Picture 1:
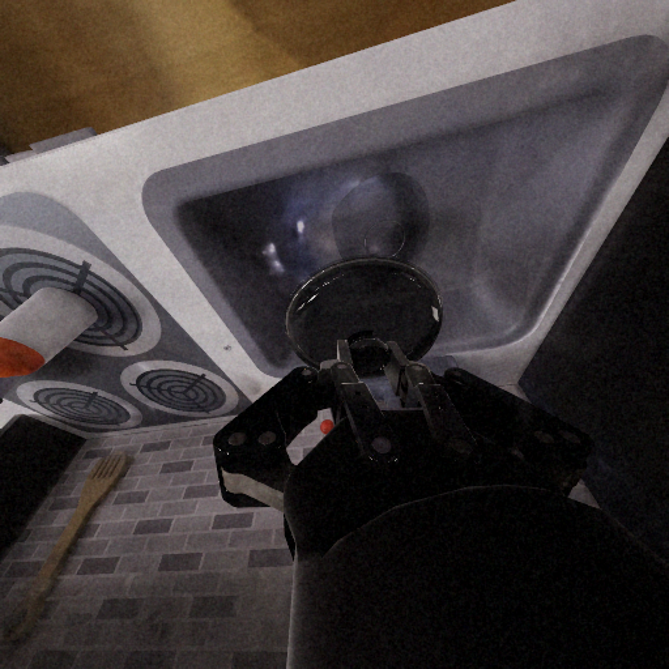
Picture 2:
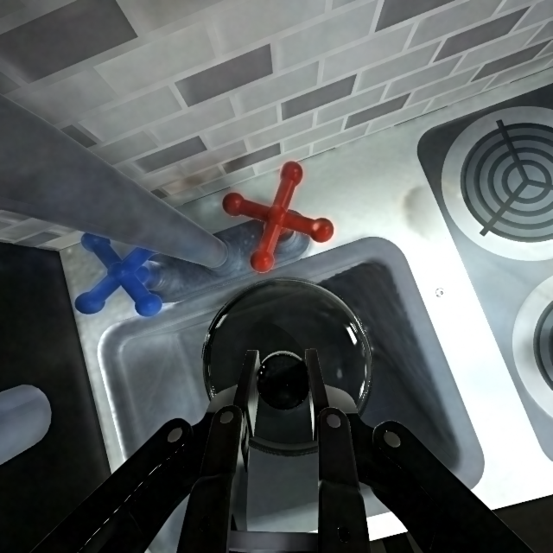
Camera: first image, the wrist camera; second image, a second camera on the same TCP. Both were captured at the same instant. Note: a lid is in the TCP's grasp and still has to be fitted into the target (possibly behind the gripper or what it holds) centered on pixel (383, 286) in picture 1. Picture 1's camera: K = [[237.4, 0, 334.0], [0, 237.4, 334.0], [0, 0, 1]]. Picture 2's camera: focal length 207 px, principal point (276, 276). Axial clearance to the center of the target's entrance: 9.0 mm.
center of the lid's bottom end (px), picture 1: (362, 325)
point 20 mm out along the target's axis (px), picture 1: (388, 303)
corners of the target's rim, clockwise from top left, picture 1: (166, 206), (640, 80), (516, 335), (276, 372)
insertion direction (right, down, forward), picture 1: [-0.03, -0.71, 0.70]
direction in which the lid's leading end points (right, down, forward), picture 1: [-0.03, -0.71, 0.70]
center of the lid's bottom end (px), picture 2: (285, 360)
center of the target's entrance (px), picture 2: (272, 398)
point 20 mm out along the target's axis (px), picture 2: (269, 413)
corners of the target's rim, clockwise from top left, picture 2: (111, 341), (380, 250), (464, 466), (163, 547)
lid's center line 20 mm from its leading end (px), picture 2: (284, 371)
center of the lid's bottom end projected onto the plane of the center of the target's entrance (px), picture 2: (286, 356)
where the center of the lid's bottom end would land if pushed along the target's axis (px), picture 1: (361, 317)
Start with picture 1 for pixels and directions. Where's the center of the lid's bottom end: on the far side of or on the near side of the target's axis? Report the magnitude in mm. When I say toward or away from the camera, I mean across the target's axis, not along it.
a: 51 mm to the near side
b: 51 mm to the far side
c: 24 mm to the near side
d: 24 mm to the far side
d
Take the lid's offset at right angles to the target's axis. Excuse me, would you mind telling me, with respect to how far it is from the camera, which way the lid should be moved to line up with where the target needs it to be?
Nearer the camera
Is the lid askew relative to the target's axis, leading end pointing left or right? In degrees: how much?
0°
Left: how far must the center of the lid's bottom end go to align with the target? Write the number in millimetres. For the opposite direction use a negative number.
-21
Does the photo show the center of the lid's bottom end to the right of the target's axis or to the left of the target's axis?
left
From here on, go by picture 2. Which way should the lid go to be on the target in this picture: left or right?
left
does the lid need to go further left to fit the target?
yes
